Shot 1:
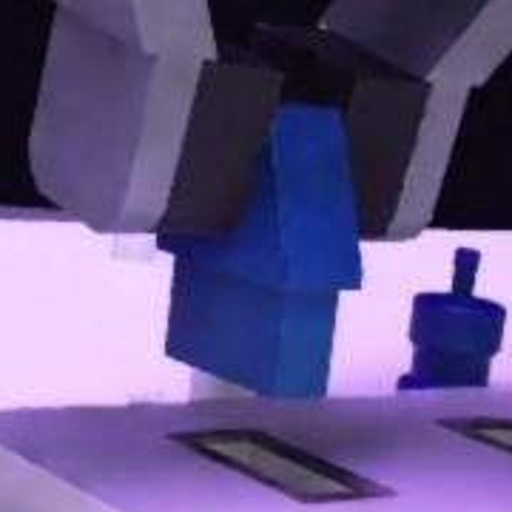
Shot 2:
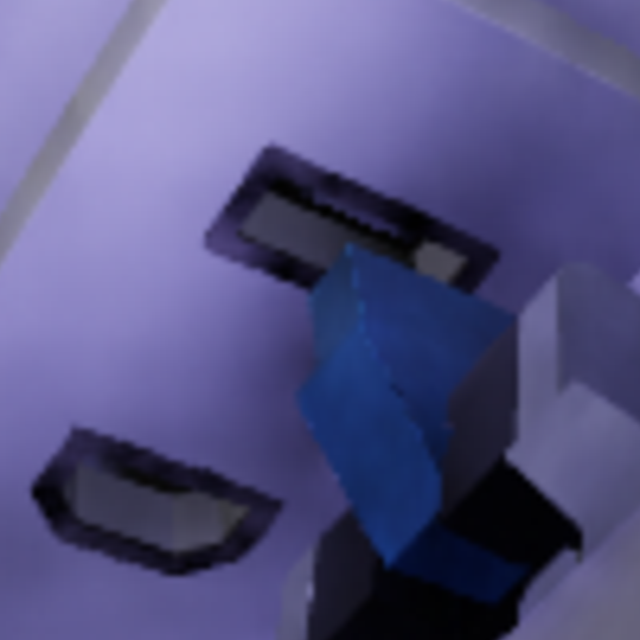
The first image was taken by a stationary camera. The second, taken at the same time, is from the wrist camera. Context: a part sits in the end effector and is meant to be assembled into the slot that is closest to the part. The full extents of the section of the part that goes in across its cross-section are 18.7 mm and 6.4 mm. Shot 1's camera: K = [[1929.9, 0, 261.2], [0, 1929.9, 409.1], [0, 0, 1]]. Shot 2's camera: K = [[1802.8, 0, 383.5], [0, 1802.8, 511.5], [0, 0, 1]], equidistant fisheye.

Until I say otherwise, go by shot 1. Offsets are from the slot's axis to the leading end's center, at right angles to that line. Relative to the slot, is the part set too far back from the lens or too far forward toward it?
Too far back from the lens, 2.3 mm.
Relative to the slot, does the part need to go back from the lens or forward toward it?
Forward toward the lens, 2.3 mm.
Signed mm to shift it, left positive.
-4.5 mm
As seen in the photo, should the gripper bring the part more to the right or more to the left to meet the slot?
It should bring it more to the right.
